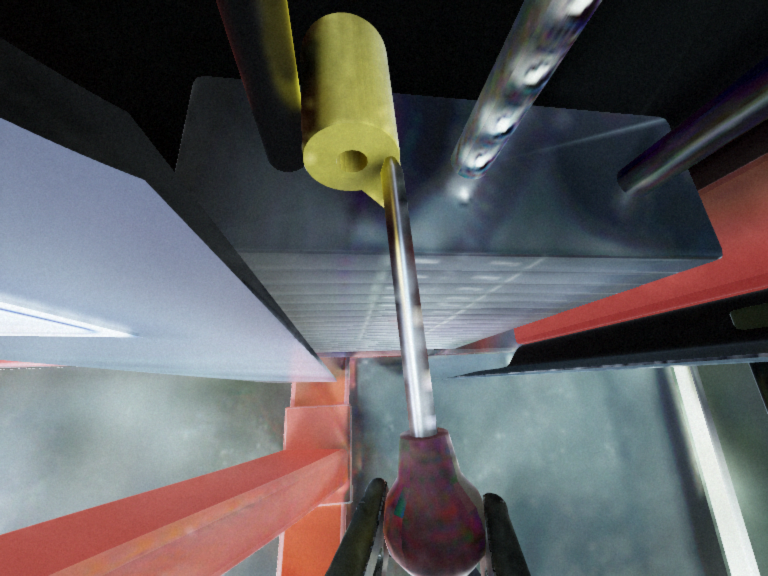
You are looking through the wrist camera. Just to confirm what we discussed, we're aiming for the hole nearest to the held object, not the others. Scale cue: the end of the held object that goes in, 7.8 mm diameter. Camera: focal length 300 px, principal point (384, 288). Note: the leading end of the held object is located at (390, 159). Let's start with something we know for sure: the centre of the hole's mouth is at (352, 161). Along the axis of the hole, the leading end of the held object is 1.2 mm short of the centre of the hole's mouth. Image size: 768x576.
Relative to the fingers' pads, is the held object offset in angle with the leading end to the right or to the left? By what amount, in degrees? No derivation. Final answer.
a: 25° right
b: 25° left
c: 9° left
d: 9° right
c
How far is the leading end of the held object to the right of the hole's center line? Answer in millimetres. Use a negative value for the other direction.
13
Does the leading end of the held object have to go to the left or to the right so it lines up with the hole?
left
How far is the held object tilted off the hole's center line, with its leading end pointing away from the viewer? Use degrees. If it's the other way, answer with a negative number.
-5
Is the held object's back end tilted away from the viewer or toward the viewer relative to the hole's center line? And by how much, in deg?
5° away
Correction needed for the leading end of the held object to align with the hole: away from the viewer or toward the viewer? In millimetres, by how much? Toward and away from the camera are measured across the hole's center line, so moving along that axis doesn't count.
0 mm
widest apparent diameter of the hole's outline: 32 px
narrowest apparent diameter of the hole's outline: 22 px
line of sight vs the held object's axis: 55°
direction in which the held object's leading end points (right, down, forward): [-0.10, -0.97, 0.21]
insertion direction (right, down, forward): [-0.09, -0.95, 0.30]
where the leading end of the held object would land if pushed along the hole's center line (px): (389, 157)
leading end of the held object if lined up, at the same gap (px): (352, 164)
